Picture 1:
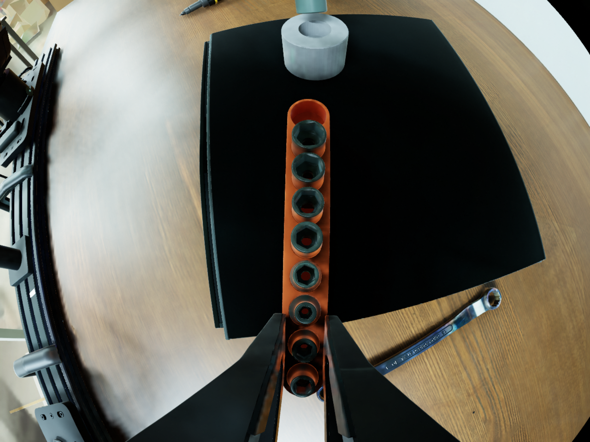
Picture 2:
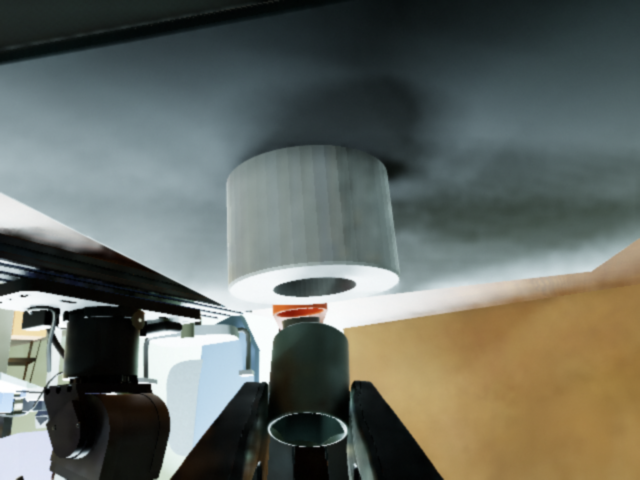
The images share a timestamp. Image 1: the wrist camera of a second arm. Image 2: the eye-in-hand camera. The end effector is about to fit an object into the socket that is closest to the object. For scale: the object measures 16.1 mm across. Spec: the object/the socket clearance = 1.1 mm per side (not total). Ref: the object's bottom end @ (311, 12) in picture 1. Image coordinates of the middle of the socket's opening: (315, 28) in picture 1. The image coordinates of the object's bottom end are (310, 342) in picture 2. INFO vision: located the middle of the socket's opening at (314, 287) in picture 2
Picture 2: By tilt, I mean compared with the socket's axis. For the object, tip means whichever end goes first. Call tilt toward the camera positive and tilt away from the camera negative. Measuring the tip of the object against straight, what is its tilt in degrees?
-26°

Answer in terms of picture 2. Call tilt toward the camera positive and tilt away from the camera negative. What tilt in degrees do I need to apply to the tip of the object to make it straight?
+26°

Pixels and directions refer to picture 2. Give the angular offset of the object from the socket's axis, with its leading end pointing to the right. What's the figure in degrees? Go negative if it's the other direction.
5

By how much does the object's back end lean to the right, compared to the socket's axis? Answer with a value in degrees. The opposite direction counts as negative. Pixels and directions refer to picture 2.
-5
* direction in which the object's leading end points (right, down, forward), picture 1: [0.12, 0.66, 0.74]
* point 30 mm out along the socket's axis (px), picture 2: (325, 434)
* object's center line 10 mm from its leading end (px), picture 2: (309, 385)
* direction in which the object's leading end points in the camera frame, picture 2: [0.01, -0.71, 0.70]
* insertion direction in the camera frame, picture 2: [-0.07, -0.95, 0.31]
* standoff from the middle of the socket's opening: 12 mm
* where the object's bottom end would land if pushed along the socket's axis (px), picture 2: (307, 289)
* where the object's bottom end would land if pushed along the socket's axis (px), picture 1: (311, 29)

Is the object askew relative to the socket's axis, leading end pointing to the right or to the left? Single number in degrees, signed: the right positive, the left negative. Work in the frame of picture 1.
6

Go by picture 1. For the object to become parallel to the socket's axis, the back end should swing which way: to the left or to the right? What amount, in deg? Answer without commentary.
6 degrees right
